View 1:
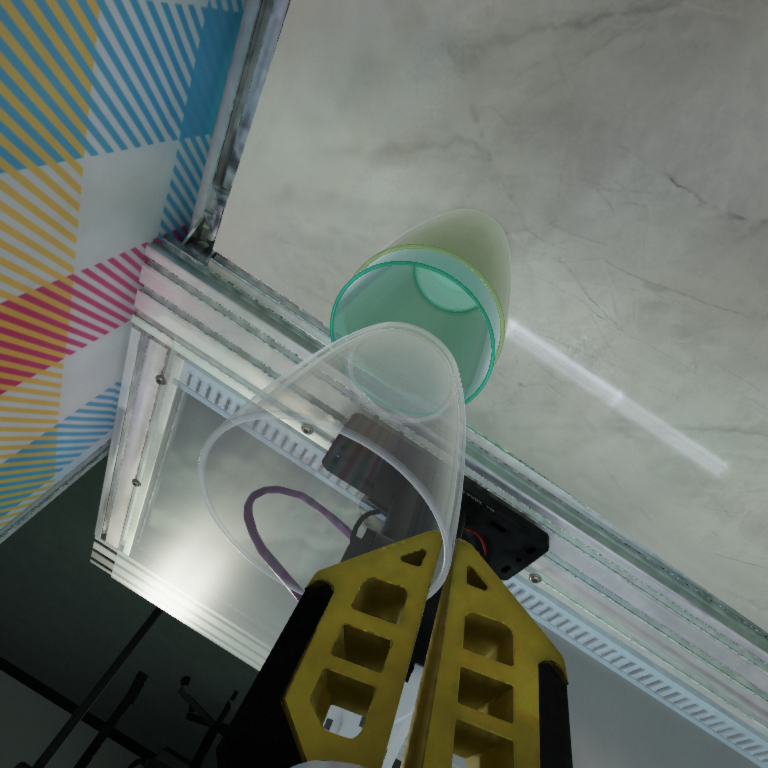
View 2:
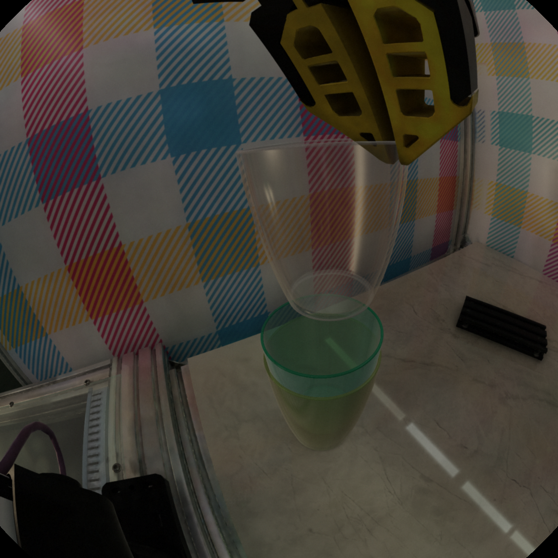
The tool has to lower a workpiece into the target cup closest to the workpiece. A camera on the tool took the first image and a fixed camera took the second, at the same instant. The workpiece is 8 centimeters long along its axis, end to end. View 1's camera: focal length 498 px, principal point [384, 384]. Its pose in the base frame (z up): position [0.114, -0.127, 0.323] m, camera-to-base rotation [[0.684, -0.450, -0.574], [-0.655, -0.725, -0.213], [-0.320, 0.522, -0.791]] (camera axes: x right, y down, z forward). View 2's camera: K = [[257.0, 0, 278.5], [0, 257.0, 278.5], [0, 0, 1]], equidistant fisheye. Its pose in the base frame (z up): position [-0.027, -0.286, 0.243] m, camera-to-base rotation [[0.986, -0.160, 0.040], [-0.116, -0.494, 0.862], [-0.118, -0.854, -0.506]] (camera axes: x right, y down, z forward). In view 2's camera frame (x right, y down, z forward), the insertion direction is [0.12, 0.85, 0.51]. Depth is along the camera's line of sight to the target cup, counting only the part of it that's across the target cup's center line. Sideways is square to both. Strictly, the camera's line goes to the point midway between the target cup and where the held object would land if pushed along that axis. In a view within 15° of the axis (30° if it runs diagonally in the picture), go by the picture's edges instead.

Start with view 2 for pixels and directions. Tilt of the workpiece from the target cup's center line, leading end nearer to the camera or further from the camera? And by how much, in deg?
0°
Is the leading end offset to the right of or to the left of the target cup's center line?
right
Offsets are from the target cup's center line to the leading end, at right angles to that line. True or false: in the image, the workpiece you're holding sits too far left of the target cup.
False
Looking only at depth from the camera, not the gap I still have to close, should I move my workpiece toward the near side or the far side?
Toward the far side.
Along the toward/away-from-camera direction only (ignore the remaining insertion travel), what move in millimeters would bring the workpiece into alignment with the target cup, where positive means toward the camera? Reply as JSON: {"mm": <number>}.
{"mm": -1.1}
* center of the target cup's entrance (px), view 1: [408, 345]
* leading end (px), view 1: [402, 374]
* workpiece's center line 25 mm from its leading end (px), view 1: [381, 410]
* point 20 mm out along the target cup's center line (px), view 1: [394, 367]
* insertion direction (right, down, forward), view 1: [0.32, -0.52, 0.79]
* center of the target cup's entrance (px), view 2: [321, 328]
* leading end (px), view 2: [330, 293]
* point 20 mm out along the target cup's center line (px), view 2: [321, 302]
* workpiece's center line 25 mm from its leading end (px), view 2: [329, 253]
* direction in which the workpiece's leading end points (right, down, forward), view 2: [0.13, 0.85, 0.51]
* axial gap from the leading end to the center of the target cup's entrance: 27.0 mm
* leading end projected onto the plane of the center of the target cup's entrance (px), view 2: [330, 329]
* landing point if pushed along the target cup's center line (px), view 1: [419, 343]
